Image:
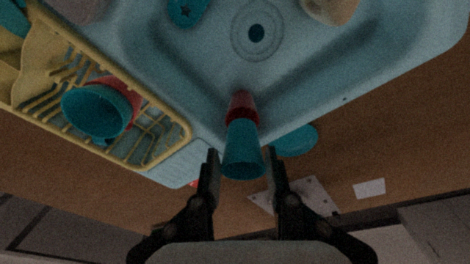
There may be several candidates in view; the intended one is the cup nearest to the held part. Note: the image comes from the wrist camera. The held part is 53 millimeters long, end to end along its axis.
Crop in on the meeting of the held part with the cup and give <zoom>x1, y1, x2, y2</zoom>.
<zoom>180, 80, 280, 180</zoom>
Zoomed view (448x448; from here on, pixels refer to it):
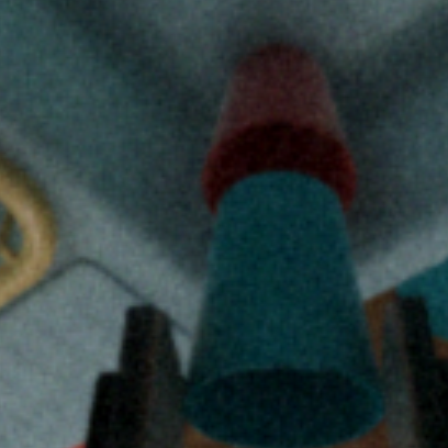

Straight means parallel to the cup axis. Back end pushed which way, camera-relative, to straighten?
Toward the camera.

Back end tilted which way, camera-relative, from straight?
Away from the camera.

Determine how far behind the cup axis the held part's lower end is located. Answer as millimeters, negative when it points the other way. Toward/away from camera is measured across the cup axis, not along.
-2.5

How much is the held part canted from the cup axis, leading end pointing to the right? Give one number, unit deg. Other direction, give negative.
0

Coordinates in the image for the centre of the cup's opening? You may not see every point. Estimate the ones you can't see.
(278, 186)

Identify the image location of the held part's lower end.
(279, 213)

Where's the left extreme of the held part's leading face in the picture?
(217, 214)

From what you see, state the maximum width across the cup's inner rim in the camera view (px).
145

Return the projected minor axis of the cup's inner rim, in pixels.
116

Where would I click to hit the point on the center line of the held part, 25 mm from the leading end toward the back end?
(280, 296)

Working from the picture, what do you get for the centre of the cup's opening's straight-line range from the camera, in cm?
18.9 cm

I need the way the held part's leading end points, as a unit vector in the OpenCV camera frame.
[0.01, -0.78, 0.62]

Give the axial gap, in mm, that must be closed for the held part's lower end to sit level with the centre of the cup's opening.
14.6 mm

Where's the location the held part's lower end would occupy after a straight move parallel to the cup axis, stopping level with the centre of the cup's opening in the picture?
(278, 178)
